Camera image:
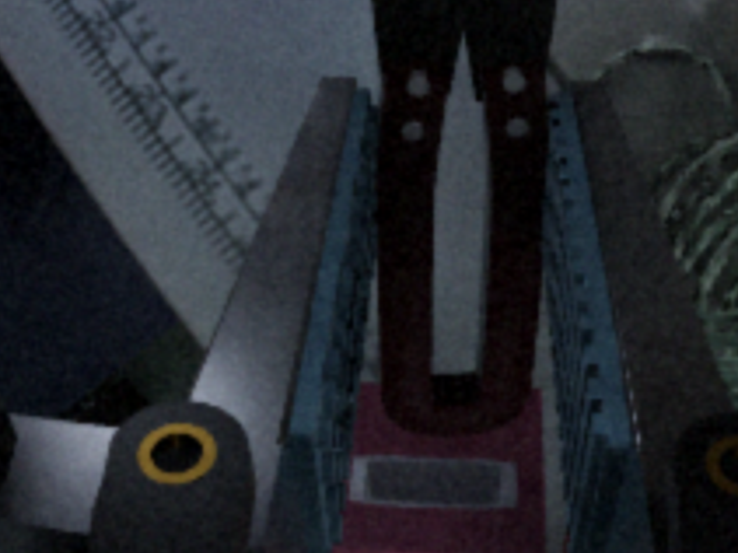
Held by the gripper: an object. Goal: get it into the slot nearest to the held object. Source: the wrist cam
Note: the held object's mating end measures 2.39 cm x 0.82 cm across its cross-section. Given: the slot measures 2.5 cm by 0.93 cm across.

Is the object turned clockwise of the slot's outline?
No.

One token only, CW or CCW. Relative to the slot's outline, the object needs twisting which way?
CW

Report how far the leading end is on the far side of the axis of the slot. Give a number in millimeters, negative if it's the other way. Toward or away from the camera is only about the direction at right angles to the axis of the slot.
-0.1

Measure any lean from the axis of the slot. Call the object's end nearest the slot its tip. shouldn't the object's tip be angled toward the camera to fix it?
no

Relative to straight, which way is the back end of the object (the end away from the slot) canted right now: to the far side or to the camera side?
Far side

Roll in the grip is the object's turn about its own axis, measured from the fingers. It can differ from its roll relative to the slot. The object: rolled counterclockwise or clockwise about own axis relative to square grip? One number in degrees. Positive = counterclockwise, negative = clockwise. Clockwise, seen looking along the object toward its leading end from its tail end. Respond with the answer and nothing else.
+6

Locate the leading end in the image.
[453, 420]

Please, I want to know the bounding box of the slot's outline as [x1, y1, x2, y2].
[362, 458, 502, 505]

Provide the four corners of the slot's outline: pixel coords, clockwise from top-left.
[367, 458], [502, 464], [501, 505], [362, 499]

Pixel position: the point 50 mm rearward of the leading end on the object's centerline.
[460, 177]

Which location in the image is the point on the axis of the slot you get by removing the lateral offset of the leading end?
[433, 419]

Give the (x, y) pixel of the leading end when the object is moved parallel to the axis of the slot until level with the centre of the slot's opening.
[451, 483]

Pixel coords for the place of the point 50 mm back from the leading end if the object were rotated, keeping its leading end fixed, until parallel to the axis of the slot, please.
[458, 194]

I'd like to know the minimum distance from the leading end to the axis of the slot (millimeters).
3.3 mm

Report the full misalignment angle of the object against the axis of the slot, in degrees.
4°
